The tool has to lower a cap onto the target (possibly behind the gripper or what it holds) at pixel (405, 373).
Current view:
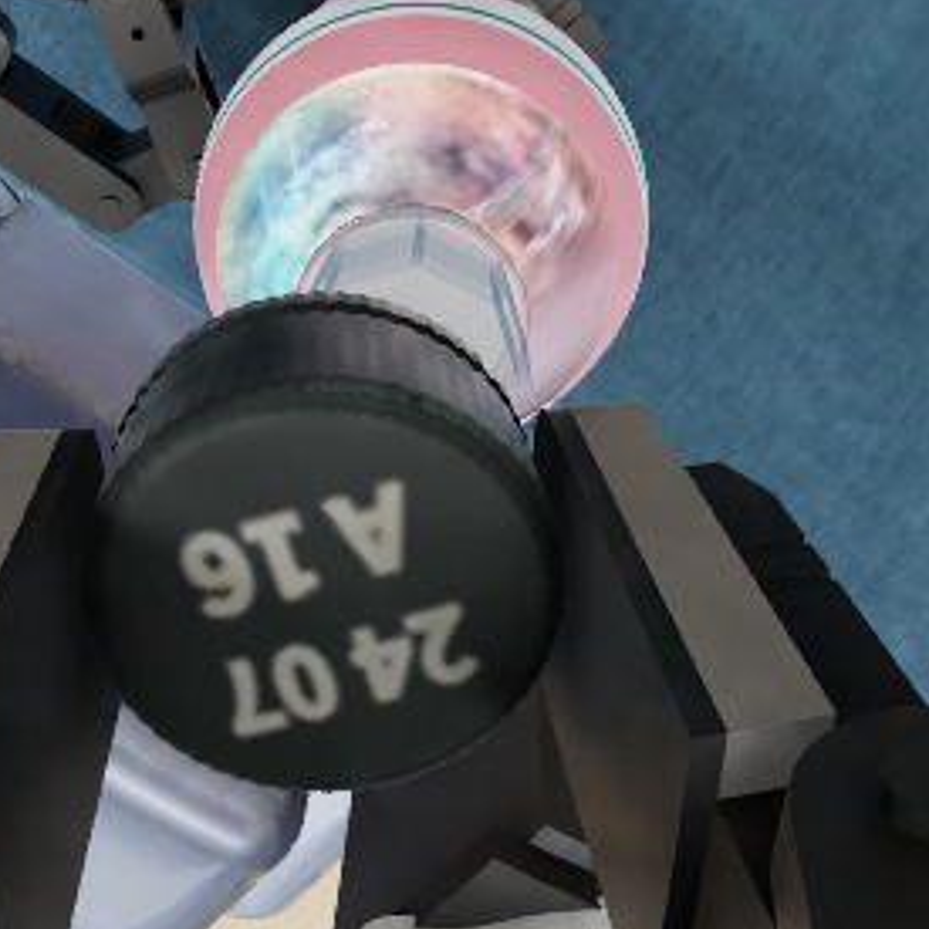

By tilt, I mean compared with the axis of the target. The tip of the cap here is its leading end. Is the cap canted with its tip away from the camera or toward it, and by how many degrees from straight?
Tip away from the camera, 4.3°

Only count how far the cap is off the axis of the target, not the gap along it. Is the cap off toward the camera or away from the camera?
toward the camera

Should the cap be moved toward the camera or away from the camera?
away from the camera

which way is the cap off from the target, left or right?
left

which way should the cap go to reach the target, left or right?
right

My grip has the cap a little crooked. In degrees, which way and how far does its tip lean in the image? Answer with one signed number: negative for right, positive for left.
6.0°

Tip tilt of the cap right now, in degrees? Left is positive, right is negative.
+6.0°
